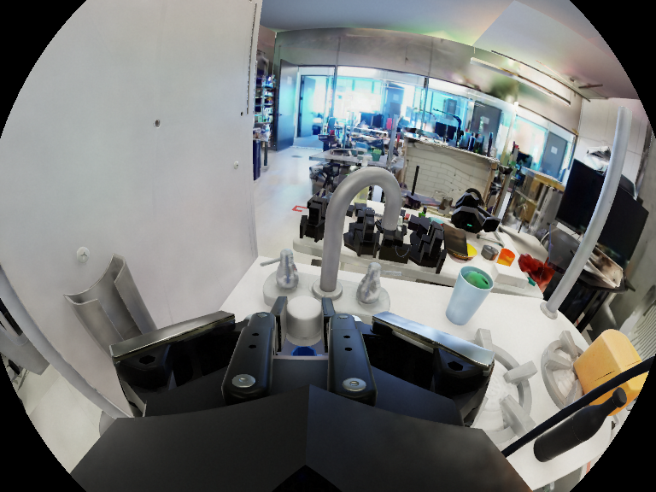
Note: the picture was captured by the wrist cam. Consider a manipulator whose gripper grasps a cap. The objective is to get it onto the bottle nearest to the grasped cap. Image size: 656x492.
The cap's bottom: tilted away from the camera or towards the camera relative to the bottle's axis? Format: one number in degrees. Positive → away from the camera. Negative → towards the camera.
-3
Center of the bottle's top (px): [304, 355]
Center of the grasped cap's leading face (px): [303, 331]
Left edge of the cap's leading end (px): [284, 330]
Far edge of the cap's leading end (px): [304, 318]
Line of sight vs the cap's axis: 41°
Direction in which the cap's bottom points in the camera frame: [-0.08, 0.88, 0.47]
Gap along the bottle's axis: 28.5 mm
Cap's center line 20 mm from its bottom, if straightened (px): [304, 311]
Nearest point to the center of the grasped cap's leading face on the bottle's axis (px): [304, 332]
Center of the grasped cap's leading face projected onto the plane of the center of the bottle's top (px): [303, 354]
